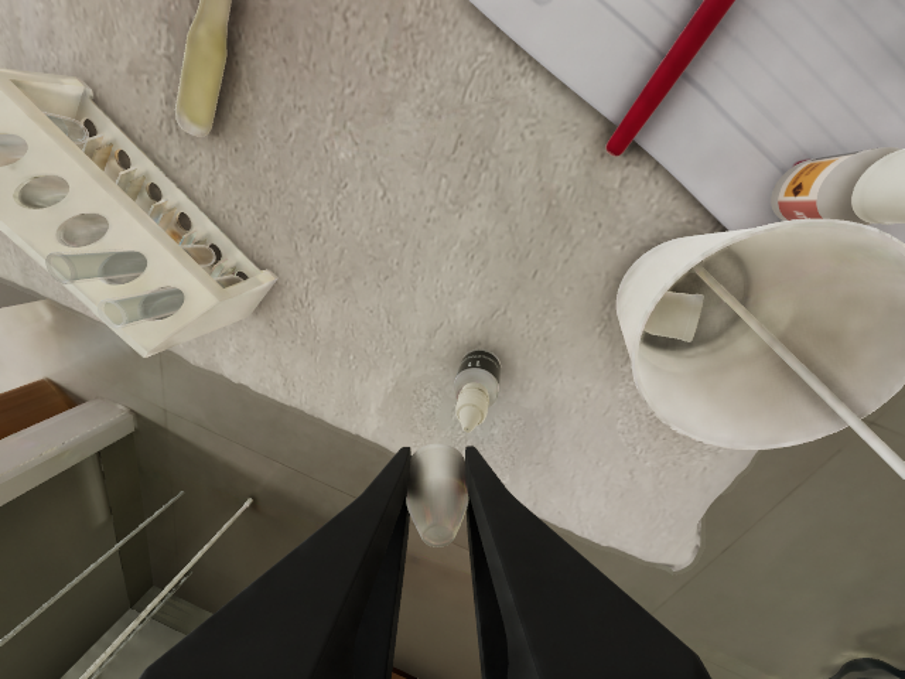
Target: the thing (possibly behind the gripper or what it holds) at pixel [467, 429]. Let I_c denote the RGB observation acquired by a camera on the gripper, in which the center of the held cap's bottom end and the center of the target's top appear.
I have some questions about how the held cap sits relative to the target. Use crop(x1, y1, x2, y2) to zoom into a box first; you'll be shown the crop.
crop(350, 400, 510, 560)
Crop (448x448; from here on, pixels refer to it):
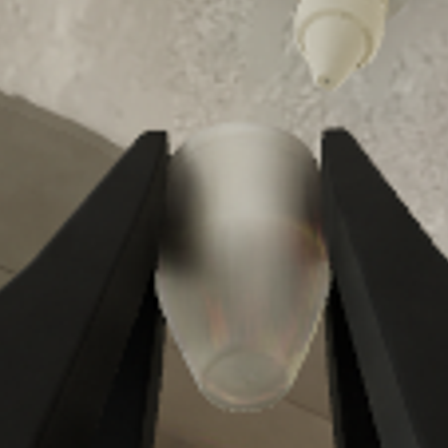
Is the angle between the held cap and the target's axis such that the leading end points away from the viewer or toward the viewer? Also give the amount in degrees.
4° away
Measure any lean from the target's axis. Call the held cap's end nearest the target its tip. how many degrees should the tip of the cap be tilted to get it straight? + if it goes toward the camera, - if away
+4°
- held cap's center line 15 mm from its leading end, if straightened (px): (206, 286)
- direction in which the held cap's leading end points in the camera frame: [-0.06, -0.37, 0.93]
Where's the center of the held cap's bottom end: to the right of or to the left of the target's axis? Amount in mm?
6.5 mm left
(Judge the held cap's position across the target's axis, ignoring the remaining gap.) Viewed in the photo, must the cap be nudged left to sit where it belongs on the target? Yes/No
No
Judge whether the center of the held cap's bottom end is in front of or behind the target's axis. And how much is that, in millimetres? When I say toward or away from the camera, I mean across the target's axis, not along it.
2.2 mm behind
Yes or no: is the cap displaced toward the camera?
No
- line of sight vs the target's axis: 38°
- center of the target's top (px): (326, 81)
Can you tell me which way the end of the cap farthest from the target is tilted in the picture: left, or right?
Right
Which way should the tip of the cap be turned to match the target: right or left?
Right
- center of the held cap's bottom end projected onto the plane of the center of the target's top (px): (278, 78)
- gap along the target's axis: 20.6 mm
